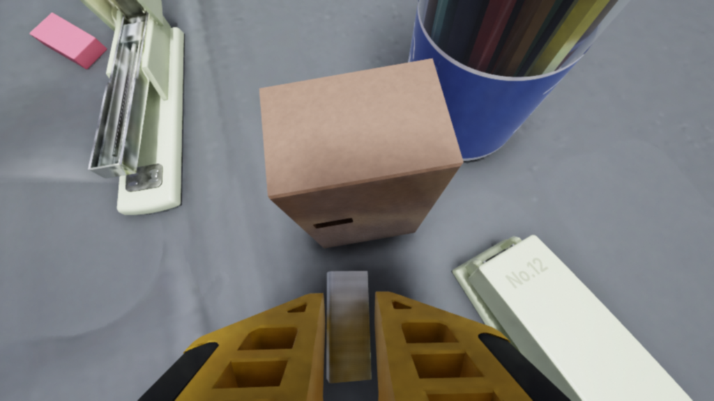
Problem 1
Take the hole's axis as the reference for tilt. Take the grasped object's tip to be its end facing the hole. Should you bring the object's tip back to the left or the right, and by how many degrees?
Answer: The left, 8°
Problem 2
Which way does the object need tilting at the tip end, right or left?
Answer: Left
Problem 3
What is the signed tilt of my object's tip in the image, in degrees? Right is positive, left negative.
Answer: 8°
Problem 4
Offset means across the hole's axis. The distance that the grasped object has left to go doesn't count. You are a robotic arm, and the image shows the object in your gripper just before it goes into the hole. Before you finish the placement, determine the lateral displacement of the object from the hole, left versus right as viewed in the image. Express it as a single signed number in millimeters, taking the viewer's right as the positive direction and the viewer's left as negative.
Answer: +2.2 mm
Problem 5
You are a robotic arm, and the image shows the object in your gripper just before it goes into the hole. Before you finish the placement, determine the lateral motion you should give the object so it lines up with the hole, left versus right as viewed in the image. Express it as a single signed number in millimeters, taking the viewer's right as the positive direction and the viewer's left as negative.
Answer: -2.2 mm
